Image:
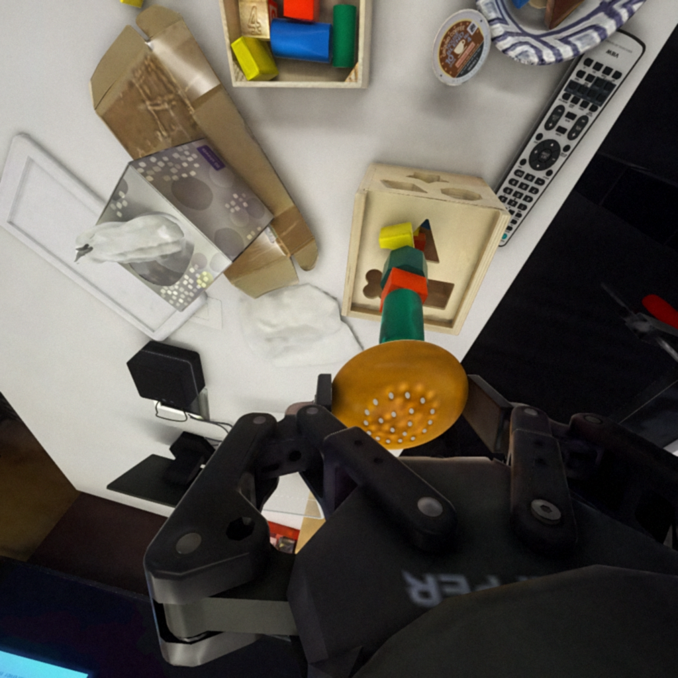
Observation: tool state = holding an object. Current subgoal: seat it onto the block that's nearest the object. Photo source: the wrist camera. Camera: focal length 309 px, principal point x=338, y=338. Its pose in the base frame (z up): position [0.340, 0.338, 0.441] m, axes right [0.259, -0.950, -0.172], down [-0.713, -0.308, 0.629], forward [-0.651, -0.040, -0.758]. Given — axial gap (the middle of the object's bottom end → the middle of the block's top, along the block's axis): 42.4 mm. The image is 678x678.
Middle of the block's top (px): x=401, y=355
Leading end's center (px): x=395, y=393
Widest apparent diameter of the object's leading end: 136 px
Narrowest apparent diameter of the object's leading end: 95 px
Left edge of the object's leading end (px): x=328, y=401
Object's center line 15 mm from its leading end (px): x=402, y=415
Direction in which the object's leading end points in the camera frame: [-0.07, -0.58, 0.81]
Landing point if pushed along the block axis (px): x=397, y=342
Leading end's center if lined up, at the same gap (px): x=399, y=406

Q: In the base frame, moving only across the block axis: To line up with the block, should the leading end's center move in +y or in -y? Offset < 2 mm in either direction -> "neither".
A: -y

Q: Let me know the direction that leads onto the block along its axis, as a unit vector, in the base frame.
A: [0.00, 0.00, -1.00]

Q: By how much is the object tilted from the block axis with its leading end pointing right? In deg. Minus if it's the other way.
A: -14

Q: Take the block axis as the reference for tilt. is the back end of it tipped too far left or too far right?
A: right

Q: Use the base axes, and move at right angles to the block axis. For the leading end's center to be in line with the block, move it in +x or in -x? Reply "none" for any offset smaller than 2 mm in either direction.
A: -x

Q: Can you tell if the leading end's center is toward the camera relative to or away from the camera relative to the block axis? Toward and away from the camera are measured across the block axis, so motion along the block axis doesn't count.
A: Toward

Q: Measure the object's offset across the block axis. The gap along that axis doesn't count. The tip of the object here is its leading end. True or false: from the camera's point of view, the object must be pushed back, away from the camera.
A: True

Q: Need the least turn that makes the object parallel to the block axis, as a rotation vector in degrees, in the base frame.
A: [-12, -8, 0]

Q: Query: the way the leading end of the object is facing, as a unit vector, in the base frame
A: [-0.14, 0.21, -0.97]

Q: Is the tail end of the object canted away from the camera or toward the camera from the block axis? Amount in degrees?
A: Toward, 3 degrees

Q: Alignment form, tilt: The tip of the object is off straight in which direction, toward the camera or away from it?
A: The tip is off straight by 3° away from the camera.
